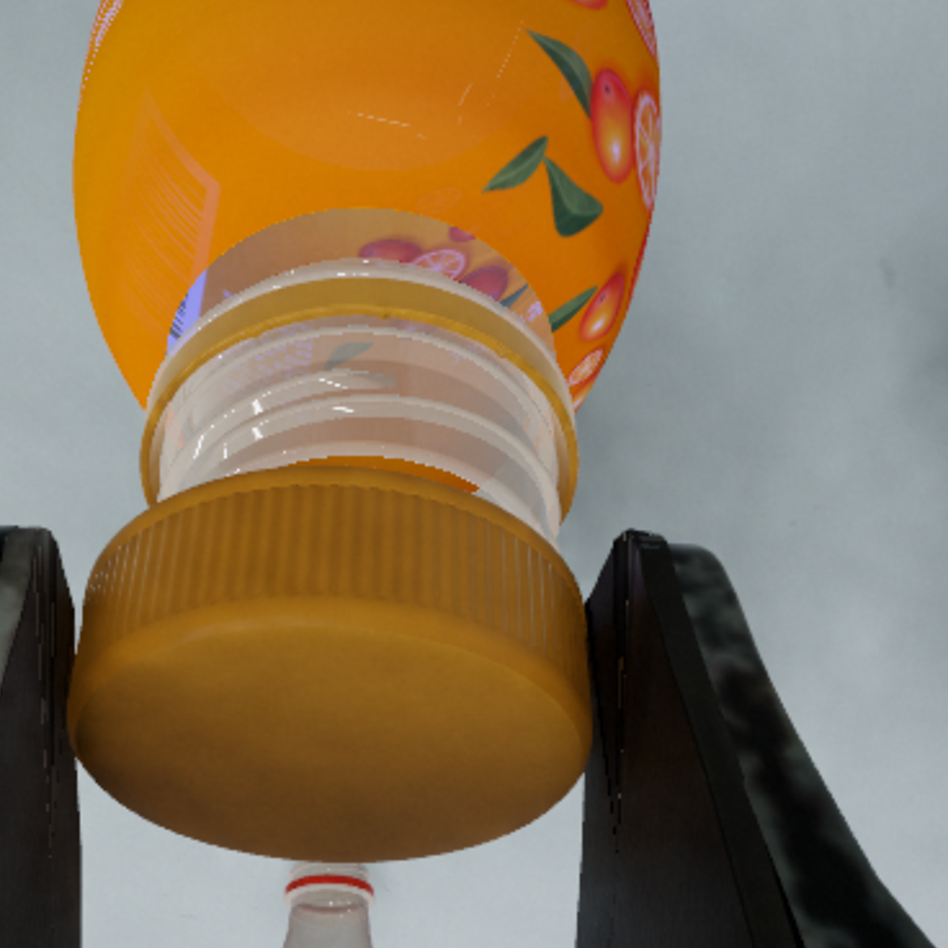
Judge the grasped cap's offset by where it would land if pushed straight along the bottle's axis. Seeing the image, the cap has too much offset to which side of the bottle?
The left

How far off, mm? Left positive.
1.8 mm

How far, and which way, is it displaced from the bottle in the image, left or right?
1.8 mm left

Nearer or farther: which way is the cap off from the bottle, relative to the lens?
Nearer

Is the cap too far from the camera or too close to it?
Too close to the camera, by 2.2 mm.

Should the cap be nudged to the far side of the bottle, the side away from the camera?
Yes
